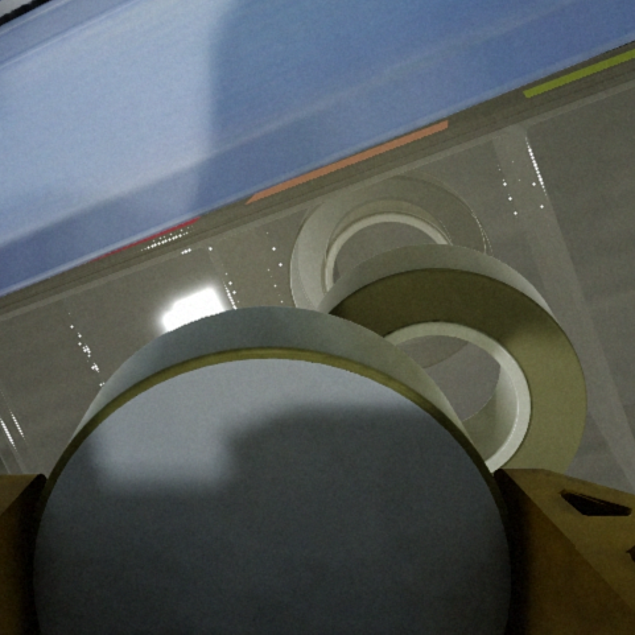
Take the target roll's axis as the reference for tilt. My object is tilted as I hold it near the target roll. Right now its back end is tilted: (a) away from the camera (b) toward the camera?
b
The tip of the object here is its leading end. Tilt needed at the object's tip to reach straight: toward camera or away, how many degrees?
Toward, 5°
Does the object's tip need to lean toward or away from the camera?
It needs to lean toward the camera.
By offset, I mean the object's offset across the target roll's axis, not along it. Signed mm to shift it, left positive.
-26 mm
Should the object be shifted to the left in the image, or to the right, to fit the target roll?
It should be shifted to the right.
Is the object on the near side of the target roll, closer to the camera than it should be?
Yes
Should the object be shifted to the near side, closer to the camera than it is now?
No
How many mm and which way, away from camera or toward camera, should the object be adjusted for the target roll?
8 mm away from the camera.
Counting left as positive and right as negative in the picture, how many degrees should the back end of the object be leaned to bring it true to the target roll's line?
8°
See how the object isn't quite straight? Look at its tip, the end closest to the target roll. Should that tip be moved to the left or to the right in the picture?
Right
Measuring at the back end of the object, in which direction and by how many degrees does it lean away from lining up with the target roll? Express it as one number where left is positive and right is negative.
-8°
